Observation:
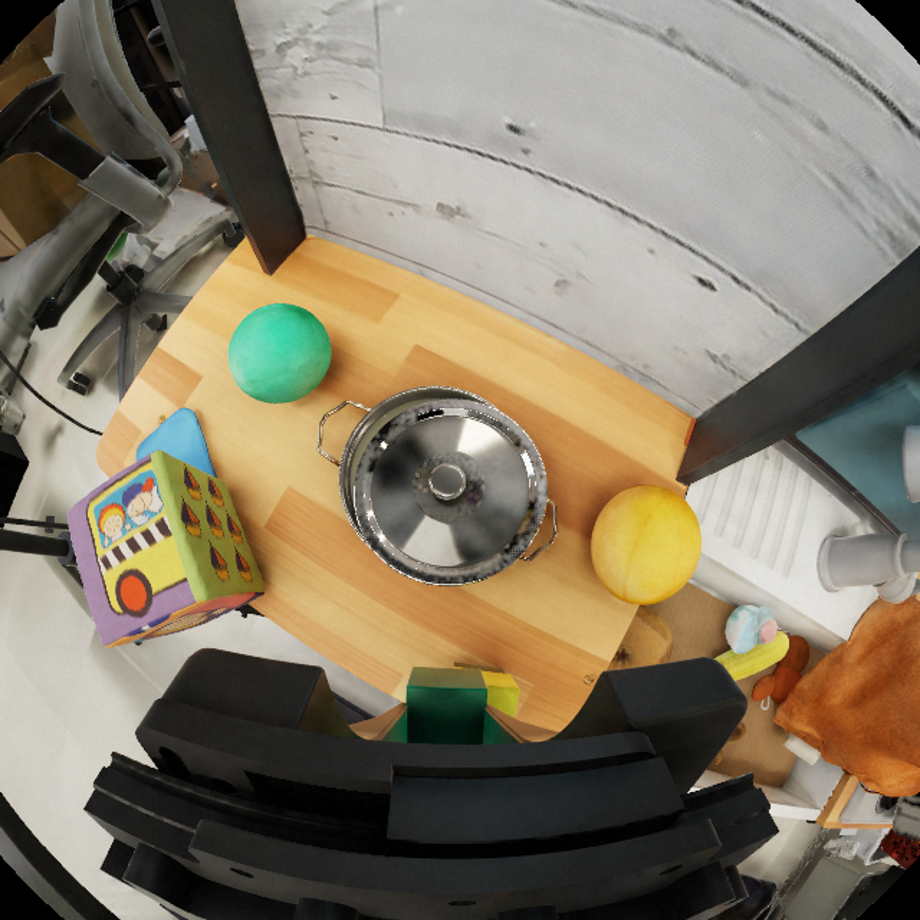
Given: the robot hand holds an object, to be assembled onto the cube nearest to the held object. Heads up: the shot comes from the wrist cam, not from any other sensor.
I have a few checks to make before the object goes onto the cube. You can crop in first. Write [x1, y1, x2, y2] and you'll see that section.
[300, 550, 550, 800]
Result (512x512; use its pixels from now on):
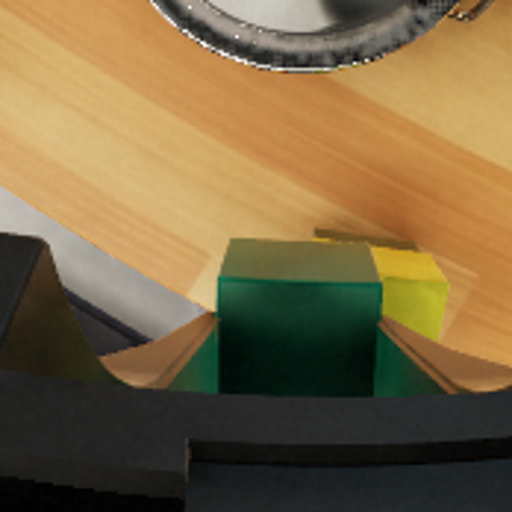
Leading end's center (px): x=297, y=303
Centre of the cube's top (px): x=370, y=337
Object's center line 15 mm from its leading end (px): x=297, y=328
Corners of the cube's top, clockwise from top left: x=313, y=265, x=451, y=283, x=425, y=404, x=290, y=387
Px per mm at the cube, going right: 4.7
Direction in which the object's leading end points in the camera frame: [-0.03, 0.23, 0.97]
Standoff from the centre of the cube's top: 4.0 mm
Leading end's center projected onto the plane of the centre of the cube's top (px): x=297, y=298
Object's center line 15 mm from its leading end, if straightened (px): x=296, y=326

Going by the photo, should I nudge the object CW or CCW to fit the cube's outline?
Nudge it 7.5° CW.

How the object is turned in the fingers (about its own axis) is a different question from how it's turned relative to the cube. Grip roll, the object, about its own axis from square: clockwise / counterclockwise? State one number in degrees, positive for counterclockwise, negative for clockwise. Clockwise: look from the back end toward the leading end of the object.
-0.7

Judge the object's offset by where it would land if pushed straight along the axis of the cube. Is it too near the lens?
Yes

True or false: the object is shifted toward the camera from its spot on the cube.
True

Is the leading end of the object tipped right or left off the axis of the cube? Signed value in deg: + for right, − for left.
-0.5
